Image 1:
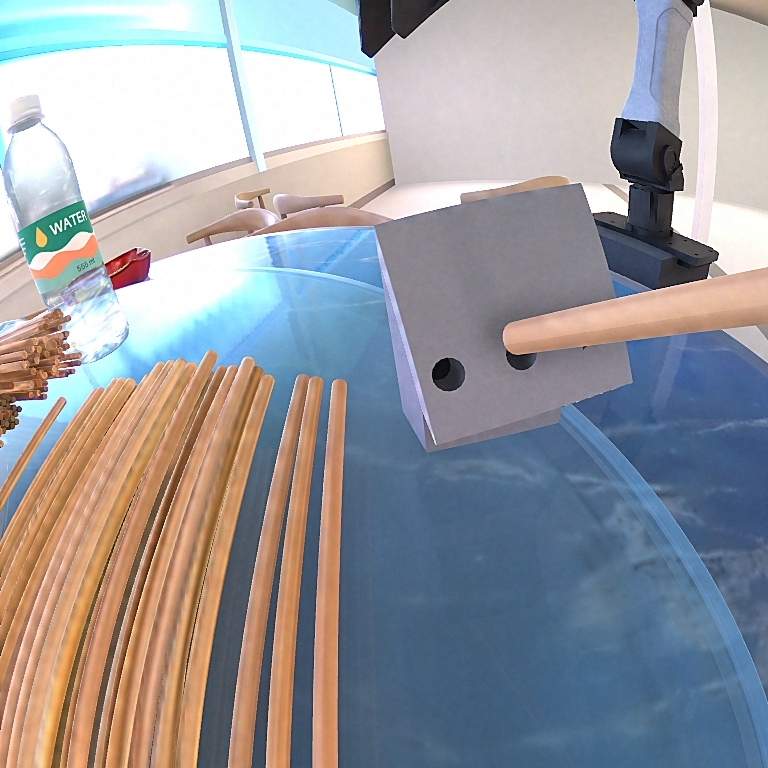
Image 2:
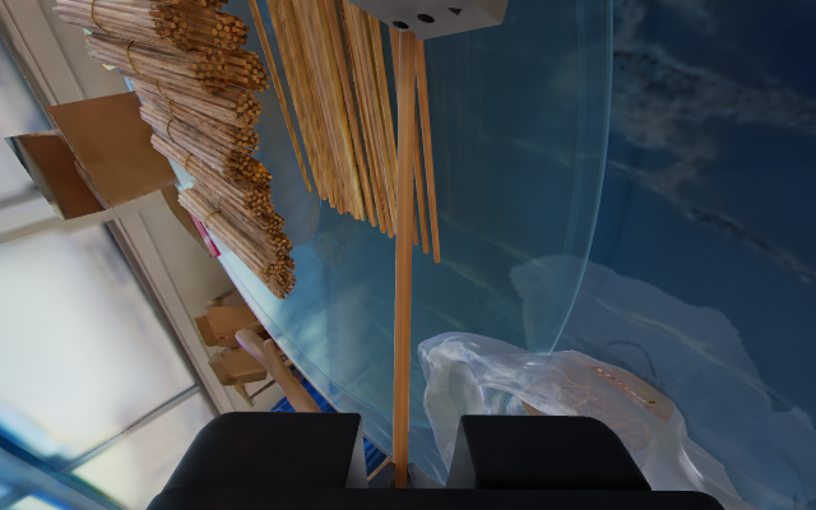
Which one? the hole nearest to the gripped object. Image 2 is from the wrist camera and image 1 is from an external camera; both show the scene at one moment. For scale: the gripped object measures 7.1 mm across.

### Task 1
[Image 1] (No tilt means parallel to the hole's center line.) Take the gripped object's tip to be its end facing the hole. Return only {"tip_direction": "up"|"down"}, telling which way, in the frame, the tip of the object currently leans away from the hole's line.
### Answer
{"tip_direction": "down"}
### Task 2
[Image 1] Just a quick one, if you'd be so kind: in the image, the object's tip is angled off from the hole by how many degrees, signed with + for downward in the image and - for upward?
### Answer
+9°
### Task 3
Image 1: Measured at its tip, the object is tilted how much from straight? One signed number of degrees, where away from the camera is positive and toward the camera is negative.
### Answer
-20°
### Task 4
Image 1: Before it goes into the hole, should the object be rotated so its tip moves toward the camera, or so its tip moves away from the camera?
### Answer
It should be rotated so its tip moves away from the camera.
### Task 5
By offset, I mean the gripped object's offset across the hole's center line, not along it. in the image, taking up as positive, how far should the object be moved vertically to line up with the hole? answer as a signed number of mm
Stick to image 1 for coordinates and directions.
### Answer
-3.3 mm
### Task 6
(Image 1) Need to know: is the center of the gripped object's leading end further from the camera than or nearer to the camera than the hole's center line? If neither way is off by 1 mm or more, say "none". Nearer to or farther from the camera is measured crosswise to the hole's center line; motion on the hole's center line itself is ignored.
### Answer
nearer
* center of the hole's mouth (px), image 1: (521, 353)
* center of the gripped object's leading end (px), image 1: (514, 338)
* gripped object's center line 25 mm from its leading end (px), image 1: (603, 322)
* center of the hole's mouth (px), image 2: (425, 18)
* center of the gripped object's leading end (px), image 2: (407, 35)
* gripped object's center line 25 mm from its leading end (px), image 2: (406, 88)
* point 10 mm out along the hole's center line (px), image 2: (420, 42)
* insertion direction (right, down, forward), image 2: [0.24, -0.96, -0.17]
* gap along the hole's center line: 8.8 mm
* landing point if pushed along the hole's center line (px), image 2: (412, 14)
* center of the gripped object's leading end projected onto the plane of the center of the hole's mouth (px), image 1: (503, 338)
